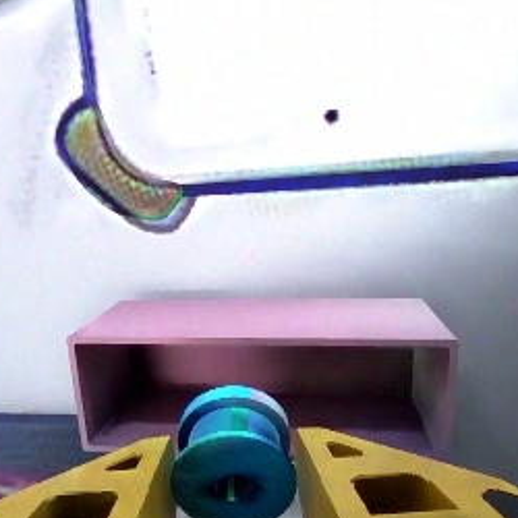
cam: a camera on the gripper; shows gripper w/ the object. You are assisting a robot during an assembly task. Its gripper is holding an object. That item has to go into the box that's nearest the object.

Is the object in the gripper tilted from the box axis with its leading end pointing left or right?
Left

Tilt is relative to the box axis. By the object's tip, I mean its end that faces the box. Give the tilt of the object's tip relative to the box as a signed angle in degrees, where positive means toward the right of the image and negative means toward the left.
-10°

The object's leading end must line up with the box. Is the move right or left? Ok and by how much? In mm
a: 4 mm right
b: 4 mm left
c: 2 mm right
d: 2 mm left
c

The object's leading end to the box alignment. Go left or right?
Right

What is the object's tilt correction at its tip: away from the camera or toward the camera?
The tip needs 7° away from the camera.

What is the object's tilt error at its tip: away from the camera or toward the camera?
The tip is off by 7° toward the camera.
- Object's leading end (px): x=234, y=432
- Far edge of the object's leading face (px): x=222, y=472
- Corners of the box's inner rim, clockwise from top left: x=72, y=342, x=450, y=346, x=441, y=462, x=87, y=445
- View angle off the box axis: 28°
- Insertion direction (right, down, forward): [0.15, -0.26, 0.95]
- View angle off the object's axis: 40°
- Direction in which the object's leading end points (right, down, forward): [0.01, -0.40, 0.91]
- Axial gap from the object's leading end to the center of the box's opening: 15 mm
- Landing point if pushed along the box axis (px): x=243, y=399
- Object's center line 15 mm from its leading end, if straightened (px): x=222, y=475
